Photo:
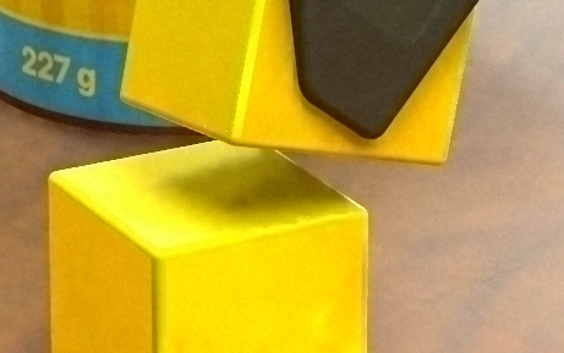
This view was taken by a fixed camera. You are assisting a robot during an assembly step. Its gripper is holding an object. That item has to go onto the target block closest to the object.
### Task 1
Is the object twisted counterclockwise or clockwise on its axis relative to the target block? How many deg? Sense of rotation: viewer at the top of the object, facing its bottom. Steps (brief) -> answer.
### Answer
Across its bottom, its midline runs from (169, 123) to (388, 145)
Matched to the target block, that would run from (169, 122) to (388, 146)
So it's rolled about 1° counterclockwise
Answer: counterclockwise, 1 degree
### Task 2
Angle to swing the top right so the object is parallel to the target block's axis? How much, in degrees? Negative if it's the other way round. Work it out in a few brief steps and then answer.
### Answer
Bottom at (280, 134)
10 mm back along its center line: (295, 53)
If it were straight, that would be at (280, 56)
The difference has a component of 14.6 px right
At about 8.38 px/mm, that's 14.6 / 8.38 = 1.7 mm
Its top leans asin(1.7 / 10) = 10° that way, so its bottom points left
Answer: -10
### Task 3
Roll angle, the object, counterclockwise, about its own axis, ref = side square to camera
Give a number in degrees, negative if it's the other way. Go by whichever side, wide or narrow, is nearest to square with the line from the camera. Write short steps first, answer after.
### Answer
Across its bottom, its midline runs from (169, 123) to (388, 145)
Square to the camera, that would run from (153, 111) to (407, 157)
So it's rolled about 32° counterclockwise
Answer: 32
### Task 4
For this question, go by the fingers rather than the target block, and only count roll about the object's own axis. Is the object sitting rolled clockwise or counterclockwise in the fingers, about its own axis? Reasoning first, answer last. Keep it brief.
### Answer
Across its bottom, its midline runs from (169, 123) to (388, 145)
Square in the fingers, that would run from (167, 122) to (390, 146)
So it's rolled about 2° counterclockwise
Answer: counterclockwise
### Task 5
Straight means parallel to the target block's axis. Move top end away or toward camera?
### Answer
toward
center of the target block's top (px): (206, 189)
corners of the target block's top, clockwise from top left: (42, 171), (252, 129), (373, 208), (156, 253)
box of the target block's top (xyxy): [42, 129, 373, 253]
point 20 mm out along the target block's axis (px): (205, 33)
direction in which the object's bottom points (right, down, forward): [-0.17, 0.98, 0.11]
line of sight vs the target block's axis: 68 degrees
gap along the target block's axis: 6.8 mm
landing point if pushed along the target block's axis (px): (280, 187)
